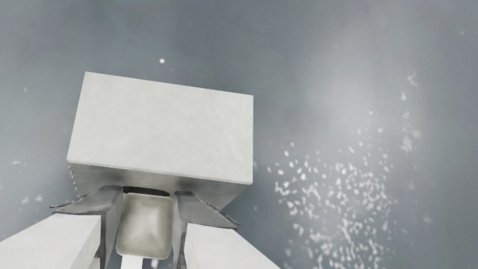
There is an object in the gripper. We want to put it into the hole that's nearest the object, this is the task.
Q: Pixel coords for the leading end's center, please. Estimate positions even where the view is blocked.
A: (148, 196)
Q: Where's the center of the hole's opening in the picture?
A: (143, 192)
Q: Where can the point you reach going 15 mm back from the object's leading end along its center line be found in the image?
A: (144, 242)
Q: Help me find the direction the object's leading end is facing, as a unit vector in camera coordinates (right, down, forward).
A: [0.06, -0.84, 0.54]
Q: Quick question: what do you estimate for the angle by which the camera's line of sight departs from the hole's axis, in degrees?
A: 76 deg
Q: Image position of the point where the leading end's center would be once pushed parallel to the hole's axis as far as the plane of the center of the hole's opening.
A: (149, 192)
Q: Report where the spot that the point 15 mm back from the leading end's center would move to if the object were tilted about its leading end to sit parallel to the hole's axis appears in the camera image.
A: (143, 243)
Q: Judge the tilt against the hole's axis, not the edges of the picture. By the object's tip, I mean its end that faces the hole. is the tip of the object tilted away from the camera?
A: yes
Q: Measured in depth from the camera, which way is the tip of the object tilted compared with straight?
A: Away from the camera
